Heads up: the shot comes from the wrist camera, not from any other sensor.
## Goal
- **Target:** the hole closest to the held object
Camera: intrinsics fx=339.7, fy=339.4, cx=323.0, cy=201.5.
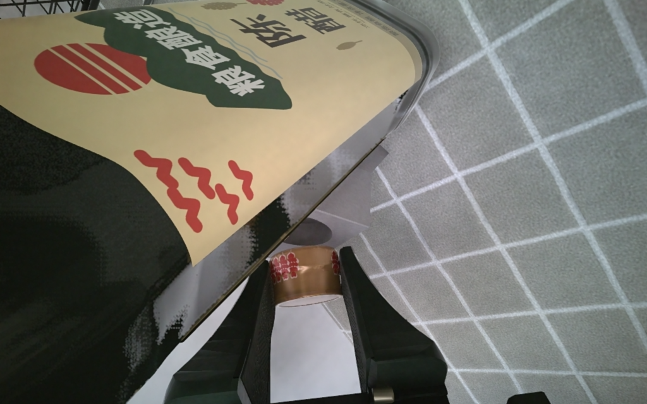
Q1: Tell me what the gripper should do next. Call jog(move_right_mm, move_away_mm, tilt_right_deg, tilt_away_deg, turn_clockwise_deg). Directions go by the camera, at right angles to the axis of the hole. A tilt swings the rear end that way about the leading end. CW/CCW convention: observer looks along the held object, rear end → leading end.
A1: jog(-4.7, -4.4, -15, -5, 0)
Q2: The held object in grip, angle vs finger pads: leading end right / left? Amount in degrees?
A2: left, 2 deg
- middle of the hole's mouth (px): [296, 231]
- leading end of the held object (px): [303, 255]
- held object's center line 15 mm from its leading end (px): [307, 285]
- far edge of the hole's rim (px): [295, 245]
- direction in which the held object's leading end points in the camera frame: [-0.15, -0.91, 0.39]
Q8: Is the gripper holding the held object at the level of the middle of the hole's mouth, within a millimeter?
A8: no
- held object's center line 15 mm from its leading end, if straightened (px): [299, 285]
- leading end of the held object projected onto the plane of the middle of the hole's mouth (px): [305, 236]
